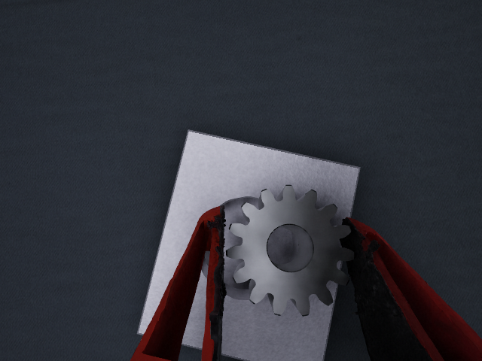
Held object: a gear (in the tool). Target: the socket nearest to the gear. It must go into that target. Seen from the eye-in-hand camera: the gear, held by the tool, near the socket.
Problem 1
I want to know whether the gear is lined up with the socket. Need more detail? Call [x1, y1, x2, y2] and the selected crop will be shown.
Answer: [130, 91, 400, 361]
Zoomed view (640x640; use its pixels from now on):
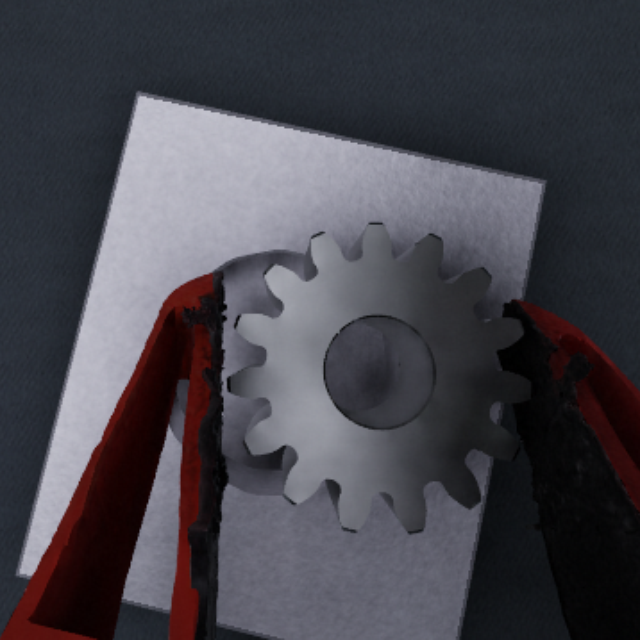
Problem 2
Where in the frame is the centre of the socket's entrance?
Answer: (278, 371)
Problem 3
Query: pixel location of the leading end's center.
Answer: (357, 366)
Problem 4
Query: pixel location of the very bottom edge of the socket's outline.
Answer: (279, 497)
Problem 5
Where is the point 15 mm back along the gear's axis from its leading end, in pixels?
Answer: (368, 369)
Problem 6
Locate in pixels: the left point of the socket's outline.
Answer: (157, 370)
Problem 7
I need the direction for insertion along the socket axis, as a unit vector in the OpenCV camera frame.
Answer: [0.02, 0.09, 1.00]
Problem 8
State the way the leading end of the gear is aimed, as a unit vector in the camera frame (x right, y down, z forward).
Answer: [0.02, 0.21, 0.98]
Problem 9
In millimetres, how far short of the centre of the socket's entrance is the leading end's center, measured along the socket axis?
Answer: Unclear when looking along the axis: probably 2 to 15 mm. A look from the side would settle it.
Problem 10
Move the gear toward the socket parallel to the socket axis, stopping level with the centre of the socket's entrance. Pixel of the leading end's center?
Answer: (353, 362)
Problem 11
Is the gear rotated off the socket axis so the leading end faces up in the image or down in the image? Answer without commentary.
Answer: down
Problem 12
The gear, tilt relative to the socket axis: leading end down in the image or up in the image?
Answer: down
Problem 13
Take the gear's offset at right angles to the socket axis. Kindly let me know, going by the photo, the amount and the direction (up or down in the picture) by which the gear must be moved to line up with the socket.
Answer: Down, 1.6 mm
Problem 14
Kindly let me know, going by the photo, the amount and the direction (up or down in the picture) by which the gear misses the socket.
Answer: Up, 1.6 mm
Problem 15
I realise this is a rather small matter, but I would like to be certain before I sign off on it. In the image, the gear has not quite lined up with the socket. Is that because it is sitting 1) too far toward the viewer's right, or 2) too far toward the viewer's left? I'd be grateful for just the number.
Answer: 1
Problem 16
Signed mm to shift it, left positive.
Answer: 13.8 mm
